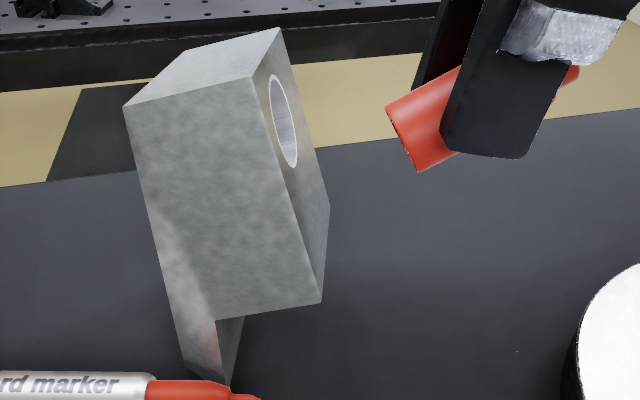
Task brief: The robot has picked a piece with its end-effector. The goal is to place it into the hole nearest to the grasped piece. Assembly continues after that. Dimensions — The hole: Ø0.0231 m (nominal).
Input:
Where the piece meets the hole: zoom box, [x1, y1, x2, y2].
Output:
[210, 50, 480, 320]
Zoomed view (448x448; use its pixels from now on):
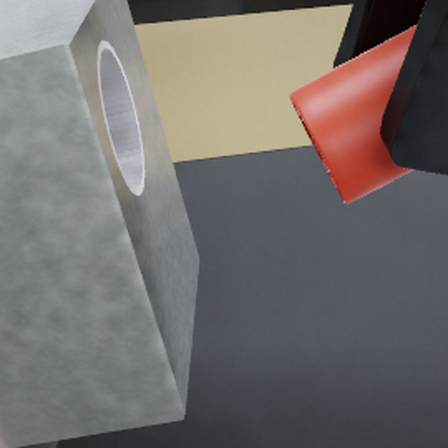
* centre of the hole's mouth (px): (122, 118)
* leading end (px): (316, 149)
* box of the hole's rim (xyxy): [100, 48, 142, 188]
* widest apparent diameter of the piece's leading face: 126 px
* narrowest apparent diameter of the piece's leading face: 4 px
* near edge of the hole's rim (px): (106, 119)
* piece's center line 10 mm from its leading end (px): (376, 118)
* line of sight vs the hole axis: 78.3°
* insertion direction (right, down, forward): [-0.97, 0.19, 0.17]
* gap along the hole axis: 2.99 cm
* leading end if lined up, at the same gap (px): (303, 78)
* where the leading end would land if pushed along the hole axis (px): (128, 189)
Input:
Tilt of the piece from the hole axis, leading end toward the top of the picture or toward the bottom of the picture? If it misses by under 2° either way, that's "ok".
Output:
down
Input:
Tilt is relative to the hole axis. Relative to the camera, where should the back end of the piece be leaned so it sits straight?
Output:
Toward the camera
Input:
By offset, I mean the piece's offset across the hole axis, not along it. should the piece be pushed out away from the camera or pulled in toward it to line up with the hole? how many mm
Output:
pushed out away from the camera, 7.1 mm
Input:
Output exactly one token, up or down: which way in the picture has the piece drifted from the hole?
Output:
down
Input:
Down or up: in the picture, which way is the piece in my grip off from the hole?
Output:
down
